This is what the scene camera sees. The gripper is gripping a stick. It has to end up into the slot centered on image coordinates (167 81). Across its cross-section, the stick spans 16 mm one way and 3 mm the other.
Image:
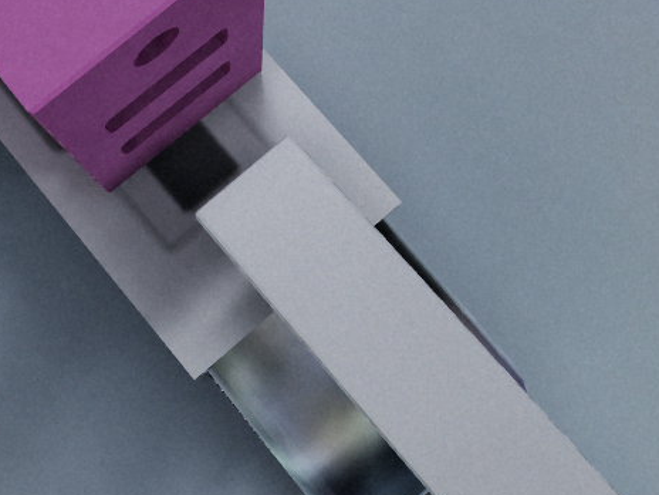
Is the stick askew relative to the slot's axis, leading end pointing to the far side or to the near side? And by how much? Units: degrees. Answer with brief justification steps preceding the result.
Leading end at (241, 175)
30 mm back along its center line: (405, 360)
If it were straight, that would be at (399, 363)
The difference has a component of 1.7 px to the near side
At about 0.92 px/mm, that's 1.7 / 0.92 = 1.8 mm
Its tail end leans asin(1.8 / 30) = 3° that way, so its leading end points to the far side
Answer: Far side, 3°
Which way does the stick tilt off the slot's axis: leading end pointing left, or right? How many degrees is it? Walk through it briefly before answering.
Leading end at (241, 175)
30 mm back along its center line: (405, 360)
If it were straight, that would be at (399, 363)
The difference has a component of 6.4 px right
At about 8.32 px/mm, that's 6.4 / 8.32 = 0.8 mm
Its tail end leans asin(0.8 / 30) = 2° that way, so its leading end points left
Answer: Left, 2°
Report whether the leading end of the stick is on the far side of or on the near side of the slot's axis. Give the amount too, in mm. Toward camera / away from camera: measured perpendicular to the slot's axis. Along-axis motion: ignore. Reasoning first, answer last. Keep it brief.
Leading end at (241, 175), slot at (167, 81)
Gap along the axis ≈ 14.2 mm
Pushed straight in, it lands at (171, 91)
Its miss has a component of 10.6 px to the far side
Scale that way ≈ 1.91 px/mm
Offset = 10.6 / 1.91 = 5.5 mm
Answer: Far side, 5.5 mm
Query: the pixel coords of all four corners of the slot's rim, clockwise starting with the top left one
(103, 124), (227, 25), (228, 40), (110, 135)
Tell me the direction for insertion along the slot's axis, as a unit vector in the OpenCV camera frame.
[-0.63, -0.75, 0.20]
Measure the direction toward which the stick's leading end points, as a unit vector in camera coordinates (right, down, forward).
[-0.63, -0.73, 0.26]
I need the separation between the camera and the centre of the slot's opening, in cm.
12.5 cm
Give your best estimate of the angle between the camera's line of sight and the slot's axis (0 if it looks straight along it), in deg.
76°
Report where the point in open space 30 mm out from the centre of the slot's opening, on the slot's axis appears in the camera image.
(325, 269)
